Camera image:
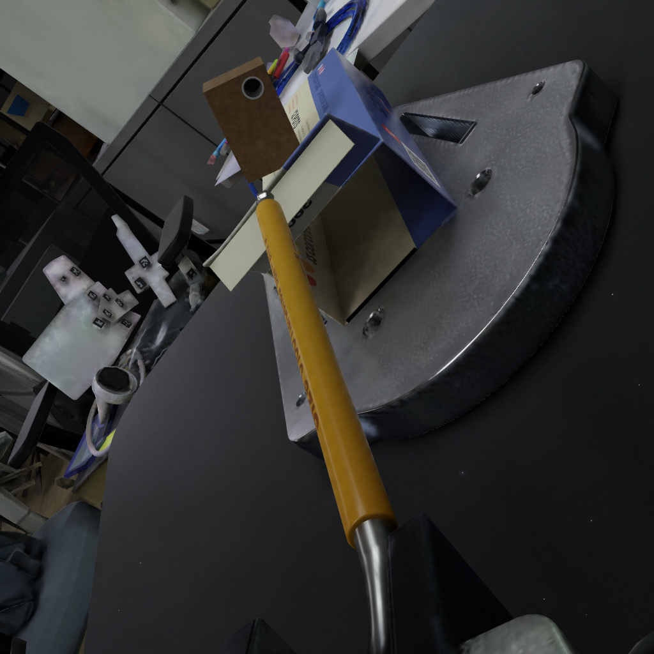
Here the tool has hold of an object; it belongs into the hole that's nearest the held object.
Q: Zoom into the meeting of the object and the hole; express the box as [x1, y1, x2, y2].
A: [130, 20, 360, 250]
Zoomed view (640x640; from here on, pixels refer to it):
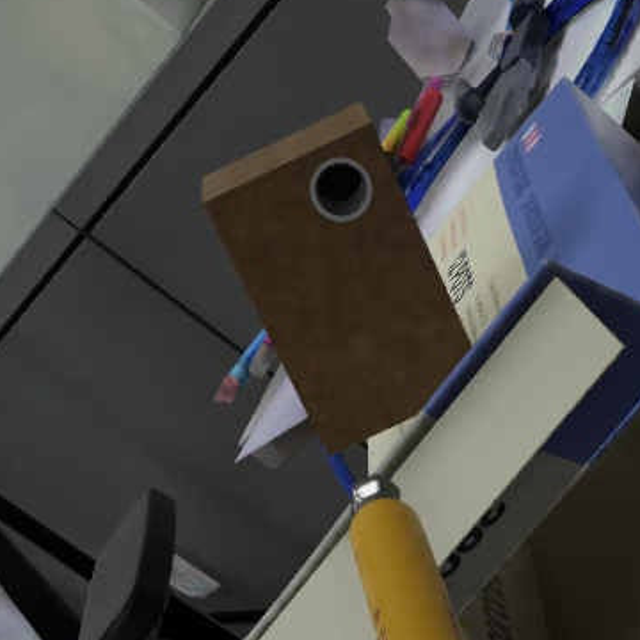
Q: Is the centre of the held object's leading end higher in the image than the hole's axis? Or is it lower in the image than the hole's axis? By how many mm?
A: 10 mm lower
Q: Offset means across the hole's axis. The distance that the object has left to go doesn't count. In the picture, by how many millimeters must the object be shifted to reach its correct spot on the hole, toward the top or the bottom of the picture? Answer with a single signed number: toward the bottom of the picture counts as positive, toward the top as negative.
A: -10 mm
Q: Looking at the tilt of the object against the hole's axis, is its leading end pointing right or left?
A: Left
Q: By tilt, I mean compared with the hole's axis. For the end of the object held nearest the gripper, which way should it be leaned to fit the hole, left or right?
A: left
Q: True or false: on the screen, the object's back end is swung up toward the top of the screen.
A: False
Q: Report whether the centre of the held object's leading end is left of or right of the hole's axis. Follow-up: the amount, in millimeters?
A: 5 mm left
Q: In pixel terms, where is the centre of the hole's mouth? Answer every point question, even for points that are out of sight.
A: (341, 189)
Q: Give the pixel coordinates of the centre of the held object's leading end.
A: (373, 493)
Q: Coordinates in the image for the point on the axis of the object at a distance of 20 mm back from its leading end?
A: (395, 562)
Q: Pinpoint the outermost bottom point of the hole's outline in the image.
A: (342, 216)
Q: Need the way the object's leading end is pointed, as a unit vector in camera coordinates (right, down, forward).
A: [-0.18, -0.49, 0.85]
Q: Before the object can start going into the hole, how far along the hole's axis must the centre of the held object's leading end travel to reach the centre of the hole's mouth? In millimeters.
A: Unclear when looking along the axis: probably 124 to 162 mm. A look from the side would help.
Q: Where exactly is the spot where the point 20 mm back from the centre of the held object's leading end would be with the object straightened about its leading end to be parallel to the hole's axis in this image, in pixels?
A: (387, 550)
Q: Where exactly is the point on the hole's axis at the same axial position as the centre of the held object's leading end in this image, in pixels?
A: (415, 401)
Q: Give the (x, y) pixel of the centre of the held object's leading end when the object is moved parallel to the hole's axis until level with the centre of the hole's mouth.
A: (314, 251)
